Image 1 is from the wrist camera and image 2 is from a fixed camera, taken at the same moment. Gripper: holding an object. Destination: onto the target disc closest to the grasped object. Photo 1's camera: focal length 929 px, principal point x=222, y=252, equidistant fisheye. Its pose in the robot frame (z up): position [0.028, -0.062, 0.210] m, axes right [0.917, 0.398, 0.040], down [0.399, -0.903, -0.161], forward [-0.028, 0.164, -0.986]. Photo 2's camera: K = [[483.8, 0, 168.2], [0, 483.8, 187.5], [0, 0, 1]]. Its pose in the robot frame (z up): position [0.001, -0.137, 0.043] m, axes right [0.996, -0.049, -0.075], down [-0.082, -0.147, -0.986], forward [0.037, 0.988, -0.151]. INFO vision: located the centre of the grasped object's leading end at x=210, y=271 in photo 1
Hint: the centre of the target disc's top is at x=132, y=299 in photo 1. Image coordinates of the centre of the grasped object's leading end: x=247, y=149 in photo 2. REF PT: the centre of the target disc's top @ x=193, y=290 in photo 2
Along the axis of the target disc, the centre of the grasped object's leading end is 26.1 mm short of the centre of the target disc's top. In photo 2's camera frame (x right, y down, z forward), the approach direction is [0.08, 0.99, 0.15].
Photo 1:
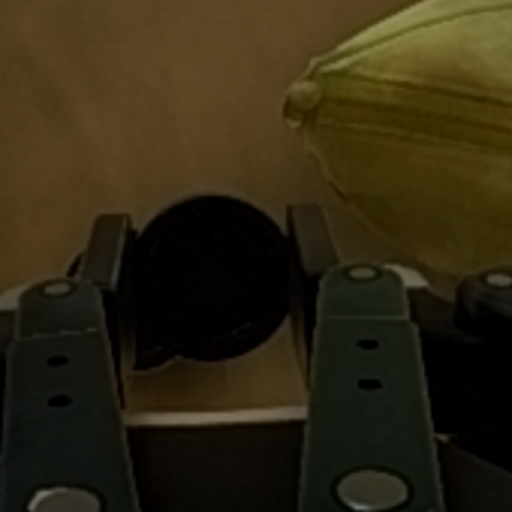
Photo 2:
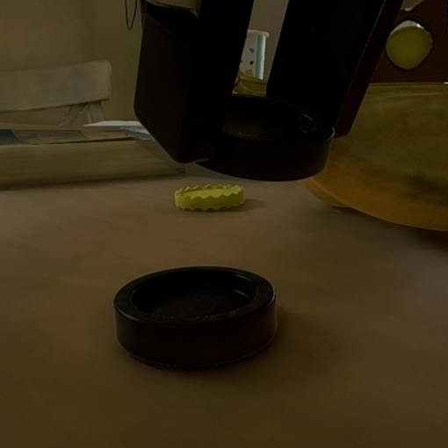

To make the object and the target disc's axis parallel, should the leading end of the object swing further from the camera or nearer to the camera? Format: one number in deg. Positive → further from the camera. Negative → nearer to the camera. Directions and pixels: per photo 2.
-17
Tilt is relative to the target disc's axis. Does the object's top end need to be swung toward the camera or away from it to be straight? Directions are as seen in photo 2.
The top end needs to be swung away from the camera.
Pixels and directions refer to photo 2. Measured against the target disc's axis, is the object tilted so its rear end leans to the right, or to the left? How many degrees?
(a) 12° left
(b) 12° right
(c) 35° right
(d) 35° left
b
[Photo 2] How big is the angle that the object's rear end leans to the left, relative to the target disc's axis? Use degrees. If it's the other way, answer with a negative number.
-12
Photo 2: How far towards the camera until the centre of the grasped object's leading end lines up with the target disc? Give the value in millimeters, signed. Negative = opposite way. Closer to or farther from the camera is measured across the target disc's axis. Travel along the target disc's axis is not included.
10.8
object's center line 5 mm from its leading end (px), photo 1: x=211, y=277
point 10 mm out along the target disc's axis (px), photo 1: x=129, y=294
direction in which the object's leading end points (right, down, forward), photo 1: [-0.06, -0.19, 0.98]
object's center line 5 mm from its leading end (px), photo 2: x=252, y=126
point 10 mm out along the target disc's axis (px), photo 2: x=190, y=241
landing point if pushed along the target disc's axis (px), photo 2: x=254, y=270
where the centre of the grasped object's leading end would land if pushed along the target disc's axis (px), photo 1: x=207, y=288
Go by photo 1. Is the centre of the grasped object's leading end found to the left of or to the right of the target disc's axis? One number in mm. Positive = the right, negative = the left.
16.4
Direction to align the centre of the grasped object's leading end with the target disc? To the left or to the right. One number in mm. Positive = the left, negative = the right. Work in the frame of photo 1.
16.4
